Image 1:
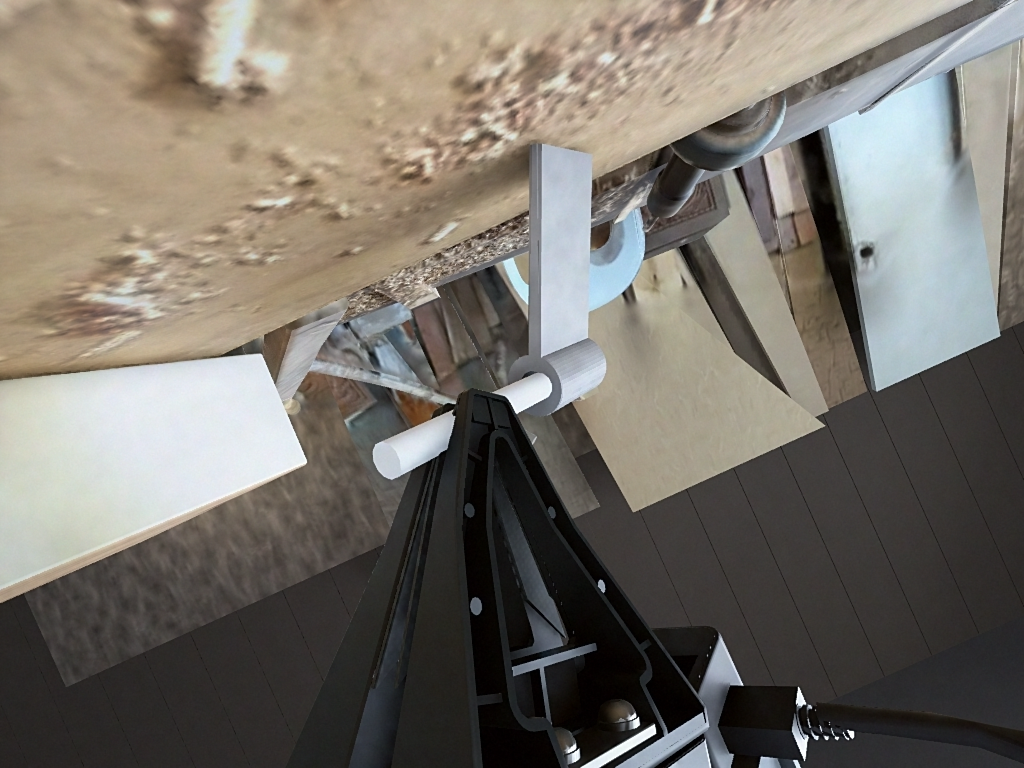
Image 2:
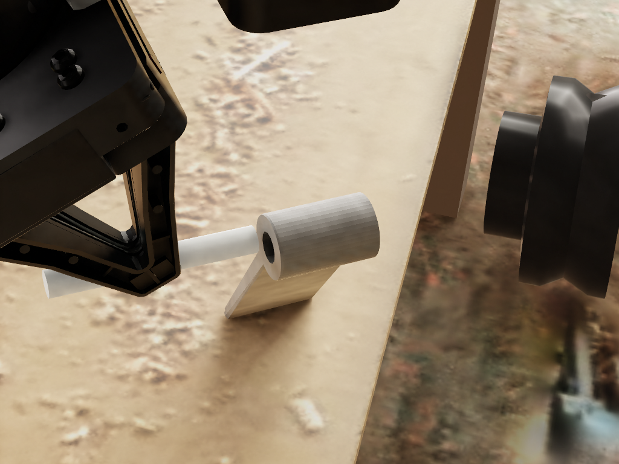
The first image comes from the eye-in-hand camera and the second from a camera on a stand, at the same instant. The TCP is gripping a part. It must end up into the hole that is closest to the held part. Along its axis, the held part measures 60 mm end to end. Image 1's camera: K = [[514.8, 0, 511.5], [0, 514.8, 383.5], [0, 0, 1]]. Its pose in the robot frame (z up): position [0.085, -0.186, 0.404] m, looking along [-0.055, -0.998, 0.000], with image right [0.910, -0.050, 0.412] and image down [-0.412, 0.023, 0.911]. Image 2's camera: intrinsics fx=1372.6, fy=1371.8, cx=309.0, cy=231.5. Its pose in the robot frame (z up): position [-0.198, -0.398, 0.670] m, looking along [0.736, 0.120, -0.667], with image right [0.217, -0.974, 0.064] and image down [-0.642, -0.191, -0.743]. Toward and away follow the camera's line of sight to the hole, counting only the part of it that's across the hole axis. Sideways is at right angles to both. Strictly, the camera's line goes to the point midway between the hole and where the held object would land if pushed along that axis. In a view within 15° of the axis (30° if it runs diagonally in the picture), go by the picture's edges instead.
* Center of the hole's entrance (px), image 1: (533, 386)
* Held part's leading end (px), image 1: (540, 385)
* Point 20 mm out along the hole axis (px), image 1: (494, 405)
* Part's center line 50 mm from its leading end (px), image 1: (421, 443)
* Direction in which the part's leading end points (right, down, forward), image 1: [0.55, -0.24, 0.80]
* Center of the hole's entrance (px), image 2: (268, 247)
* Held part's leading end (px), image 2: (254, 239)
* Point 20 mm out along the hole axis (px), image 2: (201, 263)
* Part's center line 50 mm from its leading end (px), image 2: (81, 276)
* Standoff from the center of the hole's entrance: 2.7 mm
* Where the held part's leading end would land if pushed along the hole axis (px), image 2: (263, 237)
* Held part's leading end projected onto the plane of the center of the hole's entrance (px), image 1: (544, 383)
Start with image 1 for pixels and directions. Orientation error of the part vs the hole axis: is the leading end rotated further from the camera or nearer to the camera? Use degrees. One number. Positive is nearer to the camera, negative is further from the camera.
-1.2
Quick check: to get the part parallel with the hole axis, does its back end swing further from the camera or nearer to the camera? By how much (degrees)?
Further, 1.2°
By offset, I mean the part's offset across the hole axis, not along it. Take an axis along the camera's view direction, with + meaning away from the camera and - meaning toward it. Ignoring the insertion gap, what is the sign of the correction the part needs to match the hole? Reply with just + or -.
+
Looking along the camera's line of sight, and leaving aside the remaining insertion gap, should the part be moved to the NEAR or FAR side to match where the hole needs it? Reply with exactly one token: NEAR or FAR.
FAR
